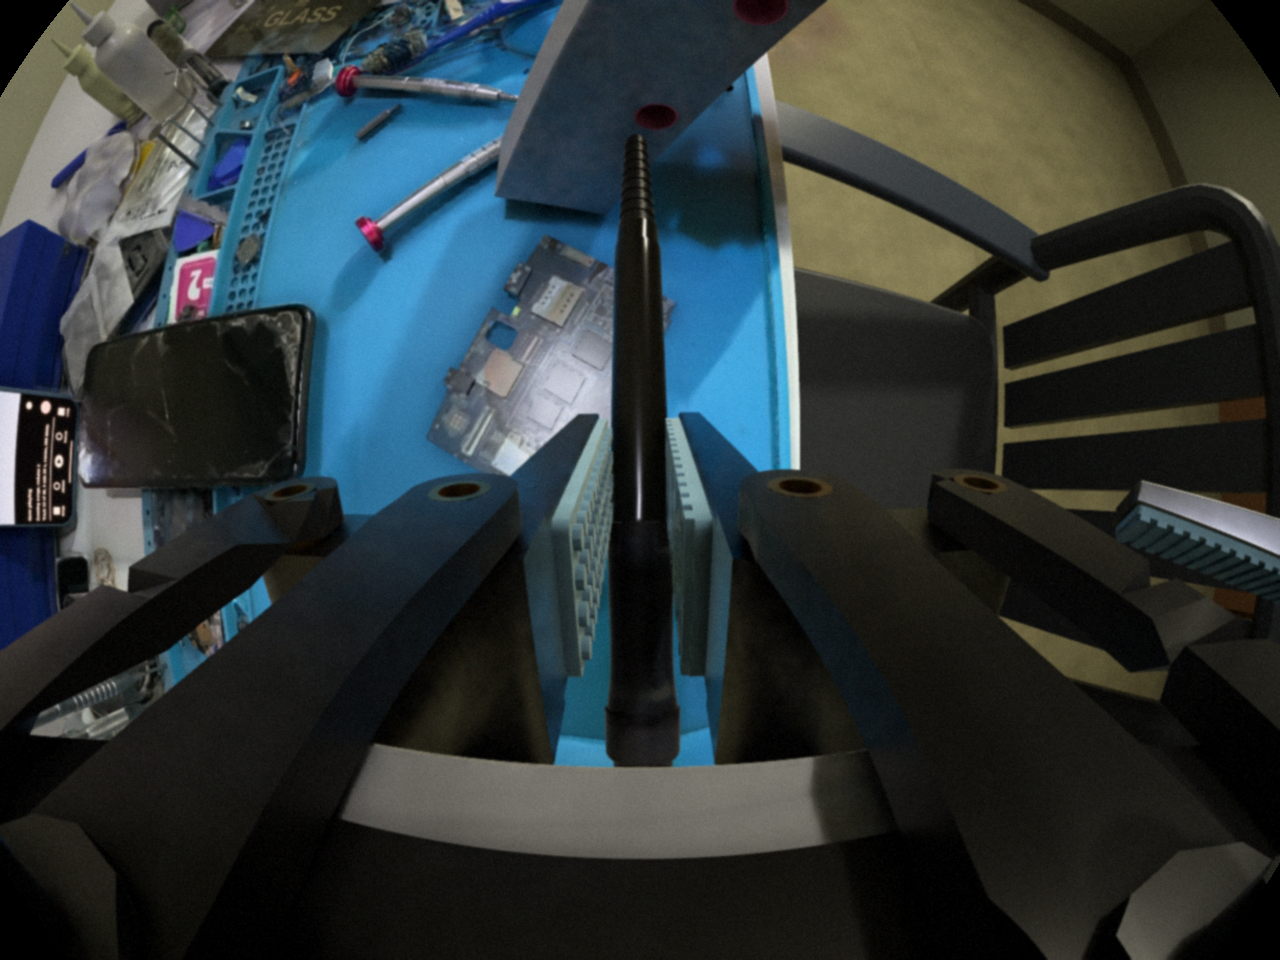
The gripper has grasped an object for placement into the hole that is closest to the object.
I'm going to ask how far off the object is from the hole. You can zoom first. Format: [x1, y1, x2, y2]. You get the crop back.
[570, 60, 730, 220]
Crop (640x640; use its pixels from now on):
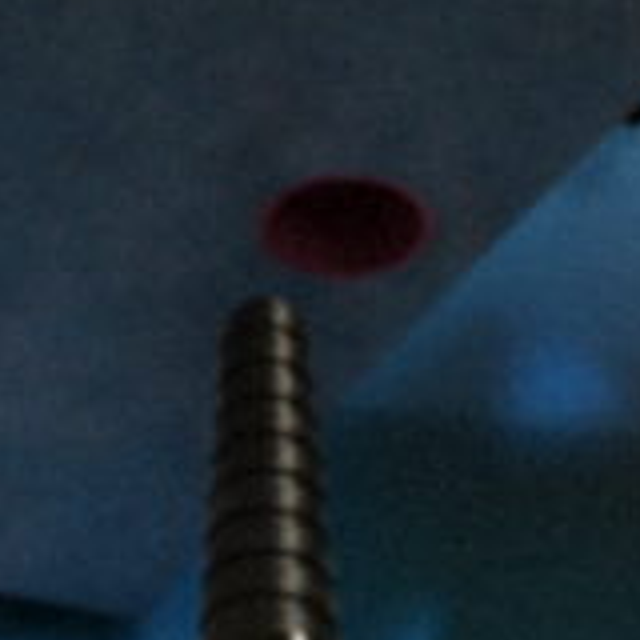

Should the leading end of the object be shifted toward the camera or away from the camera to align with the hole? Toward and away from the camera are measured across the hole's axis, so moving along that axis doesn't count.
toward

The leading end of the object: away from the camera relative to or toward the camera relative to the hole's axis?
away

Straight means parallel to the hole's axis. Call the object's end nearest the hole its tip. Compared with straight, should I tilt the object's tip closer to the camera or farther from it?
Closer to the camera.

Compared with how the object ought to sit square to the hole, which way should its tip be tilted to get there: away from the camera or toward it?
Toward it

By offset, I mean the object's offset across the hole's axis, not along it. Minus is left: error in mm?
-6 mm

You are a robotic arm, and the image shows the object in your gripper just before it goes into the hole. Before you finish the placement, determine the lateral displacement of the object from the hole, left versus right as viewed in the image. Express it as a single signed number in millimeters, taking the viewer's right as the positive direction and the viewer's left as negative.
-6 mm

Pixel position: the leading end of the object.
[264, 318]

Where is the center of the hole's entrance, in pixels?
[344, 228]

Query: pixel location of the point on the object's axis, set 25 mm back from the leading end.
[267, 556]

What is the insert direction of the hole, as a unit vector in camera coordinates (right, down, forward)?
[0.00, -1.00, 0.00]

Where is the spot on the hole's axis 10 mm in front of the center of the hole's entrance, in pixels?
[347, 325]

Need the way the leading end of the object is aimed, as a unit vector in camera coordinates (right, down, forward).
[-0.01, -0.99, 0.15]

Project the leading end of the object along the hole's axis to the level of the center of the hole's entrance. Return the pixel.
[264, 257]

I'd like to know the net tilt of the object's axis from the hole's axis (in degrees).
9 deg
